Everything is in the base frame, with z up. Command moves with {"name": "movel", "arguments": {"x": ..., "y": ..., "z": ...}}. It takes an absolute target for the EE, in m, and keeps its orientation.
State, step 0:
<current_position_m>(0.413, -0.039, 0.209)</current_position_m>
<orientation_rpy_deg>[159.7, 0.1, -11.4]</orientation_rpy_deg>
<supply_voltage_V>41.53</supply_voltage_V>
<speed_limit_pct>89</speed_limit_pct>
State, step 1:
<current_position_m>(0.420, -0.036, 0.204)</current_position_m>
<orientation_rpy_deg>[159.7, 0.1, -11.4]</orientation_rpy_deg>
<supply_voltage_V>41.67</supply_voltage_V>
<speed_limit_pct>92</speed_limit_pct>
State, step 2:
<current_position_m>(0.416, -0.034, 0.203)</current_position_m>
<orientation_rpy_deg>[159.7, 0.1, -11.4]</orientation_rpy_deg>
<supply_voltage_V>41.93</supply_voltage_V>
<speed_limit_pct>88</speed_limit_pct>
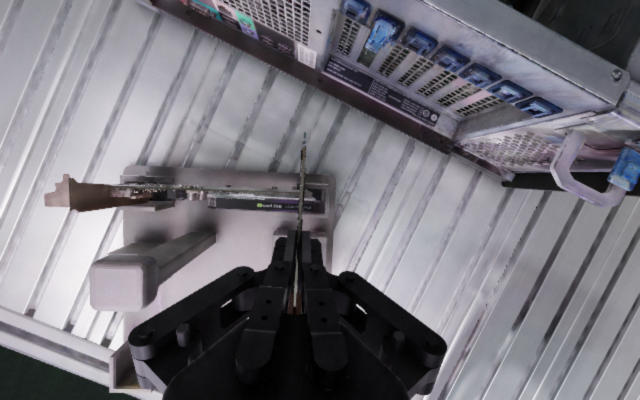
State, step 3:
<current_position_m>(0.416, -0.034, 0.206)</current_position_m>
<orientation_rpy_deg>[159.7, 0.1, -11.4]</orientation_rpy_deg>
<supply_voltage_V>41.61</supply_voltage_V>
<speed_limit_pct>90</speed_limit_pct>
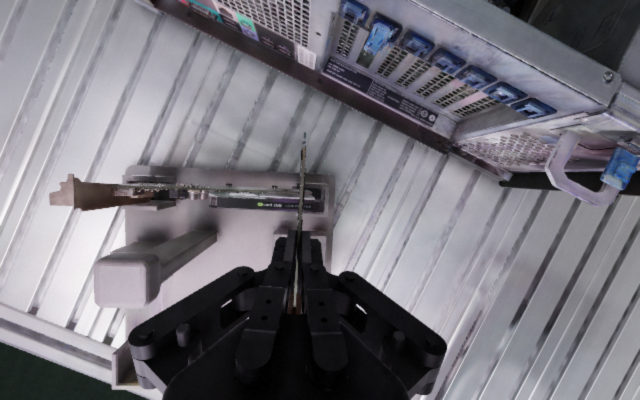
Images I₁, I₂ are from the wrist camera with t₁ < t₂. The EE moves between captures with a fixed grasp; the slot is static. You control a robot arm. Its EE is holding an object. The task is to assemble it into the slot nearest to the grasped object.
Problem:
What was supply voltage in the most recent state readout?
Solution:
41.61 V
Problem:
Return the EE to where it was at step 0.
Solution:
{"name": "movel", "arguments": {"x": 0.413, "y": -0.039, "z": 0.209}}
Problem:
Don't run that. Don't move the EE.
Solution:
{"name": "movel", "arguments": {"x": 0.416, "y": -0.034, "z": 0.206}}
